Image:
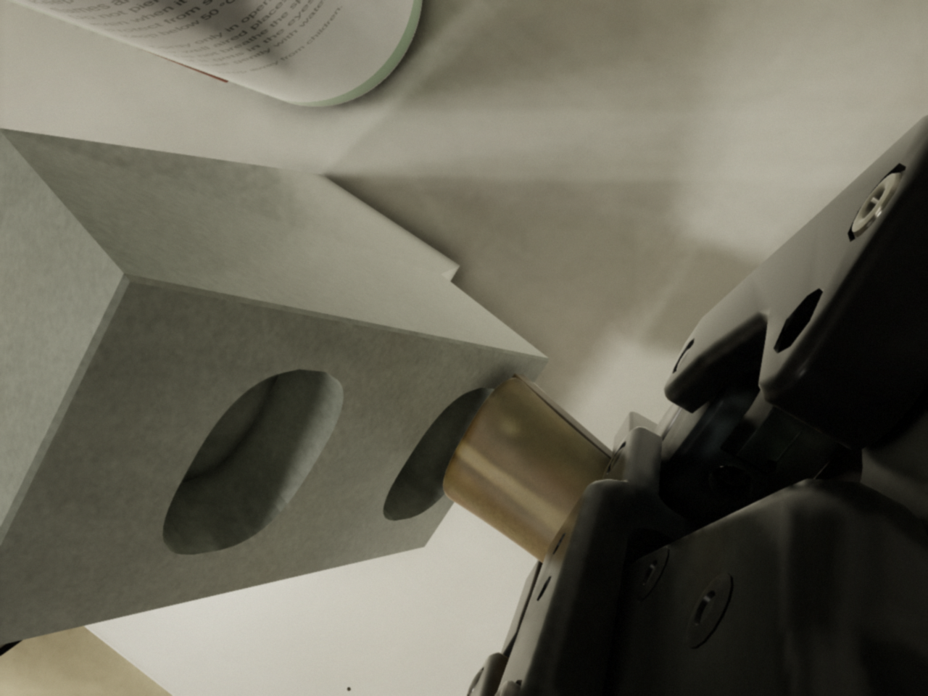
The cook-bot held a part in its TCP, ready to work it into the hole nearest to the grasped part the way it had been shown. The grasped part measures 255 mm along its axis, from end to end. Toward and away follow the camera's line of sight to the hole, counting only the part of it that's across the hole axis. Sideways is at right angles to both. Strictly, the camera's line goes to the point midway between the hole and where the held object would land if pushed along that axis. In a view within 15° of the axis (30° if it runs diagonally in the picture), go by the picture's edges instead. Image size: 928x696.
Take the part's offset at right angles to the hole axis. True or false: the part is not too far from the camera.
False
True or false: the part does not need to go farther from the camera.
True
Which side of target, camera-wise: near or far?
Far.
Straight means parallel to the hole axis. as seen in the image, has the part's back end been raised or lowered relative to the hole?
it's been raised.
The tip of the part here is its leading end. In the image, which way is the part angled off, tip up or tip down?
Tip down
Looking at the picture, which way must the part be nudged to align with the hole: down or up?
Down
